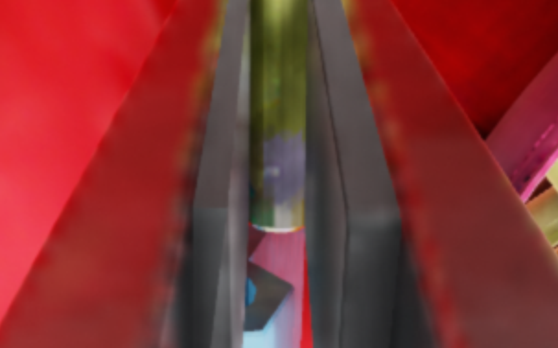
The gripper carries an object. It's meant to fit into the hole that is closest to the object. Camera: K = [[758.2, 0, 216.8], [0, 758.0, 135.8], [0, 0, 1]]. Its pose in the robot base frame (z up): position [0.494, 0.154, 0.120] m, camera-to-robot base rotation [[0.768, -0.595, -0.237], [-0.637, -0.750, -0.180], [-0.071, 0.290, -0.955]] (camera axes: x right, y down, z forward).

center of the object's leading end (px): (278, 226)
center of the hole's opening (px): (201, 290)
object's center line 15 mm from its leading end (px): (279, 105)
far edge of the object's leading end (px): (277, 218)
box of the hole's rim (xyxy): [147, 265, 255, 319]
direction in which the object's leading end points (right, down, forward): [0.00, 0.99, 0.13]
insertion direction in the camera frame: [0.00, 0.96, 0.29]
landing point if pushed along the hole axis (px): (277, 266)
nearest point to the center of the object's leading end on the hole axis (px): (201, 247)
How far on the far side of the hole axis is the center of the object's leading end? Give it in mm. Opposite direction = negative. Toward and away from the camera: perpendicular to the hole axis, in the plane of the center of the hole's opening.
6.6
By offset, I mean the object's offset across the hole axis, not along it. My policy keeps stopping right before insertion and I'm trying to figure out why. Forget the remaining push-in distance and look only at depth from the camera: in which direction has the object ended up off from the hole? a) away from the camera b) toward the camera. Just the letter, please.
a
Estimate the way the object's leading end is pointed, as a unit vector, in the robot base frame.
[-0.62, -0.77, 0.16]
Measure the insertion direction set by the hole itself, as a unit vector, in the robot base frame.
[-0.64, -0.77, 0.00]
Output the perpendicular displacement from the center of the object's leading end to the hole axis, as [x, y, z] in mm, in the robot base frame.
[-6.9, 5.7, 6.9]
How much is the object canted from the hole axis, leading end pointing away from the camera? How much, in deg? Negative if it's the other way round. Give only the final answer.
-9
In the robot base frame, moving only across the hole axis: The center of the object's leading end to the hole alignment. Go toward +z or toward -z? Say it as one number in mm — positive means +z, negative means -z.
6.9
